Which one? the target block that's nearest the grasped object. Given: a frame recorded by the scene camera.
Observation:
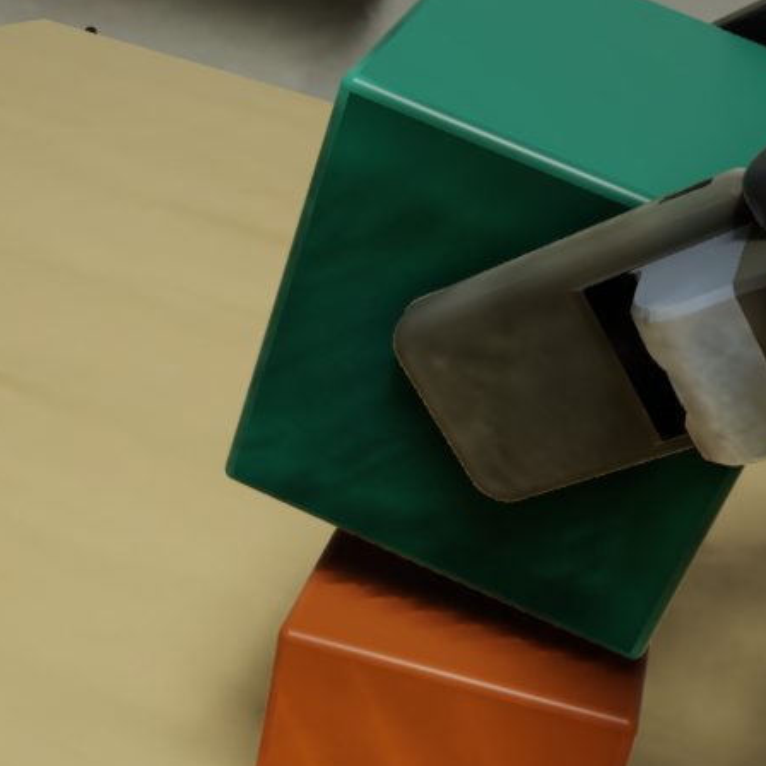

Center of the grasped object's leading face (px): (483, 454)
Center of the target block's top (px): (484, 591)
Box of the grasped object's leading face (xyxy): [218, 283, 708, 670]
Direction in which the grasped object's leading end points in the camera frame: [-0.26, 0.77, 0.58]
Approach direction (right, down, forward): [-0.15, 0.90, 0.41]
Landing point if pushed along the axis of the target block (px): (466, 532)
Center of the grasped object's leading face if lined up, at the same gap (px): (503, 509)
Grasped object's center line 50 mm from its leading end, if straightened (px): (576, 38)

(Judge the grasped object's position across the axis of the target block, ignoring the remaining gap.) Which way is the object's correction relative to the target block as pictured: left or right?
Right

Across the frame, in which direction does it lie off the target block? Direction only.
left

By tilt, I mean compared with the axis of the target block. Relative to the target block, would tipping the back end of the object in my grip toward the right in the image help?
No

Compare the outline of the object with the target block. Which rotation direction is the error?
Clockwise

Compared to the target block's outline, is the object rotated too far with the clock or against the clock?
with

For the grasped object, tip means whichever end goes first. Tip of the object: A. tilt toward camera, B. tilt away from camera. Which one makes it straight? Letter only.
A

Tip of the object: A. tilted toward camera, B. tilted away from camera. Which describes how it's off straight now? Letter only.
B

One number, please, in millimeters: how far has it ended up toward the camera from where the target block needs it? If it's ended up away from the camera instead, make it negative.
-13.6 mm

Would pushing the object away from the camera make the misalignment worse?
Yes

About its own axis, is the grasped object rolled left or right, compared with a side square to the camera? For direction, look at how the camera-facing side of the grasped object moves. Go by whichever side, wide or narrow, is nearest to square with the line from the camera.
Left
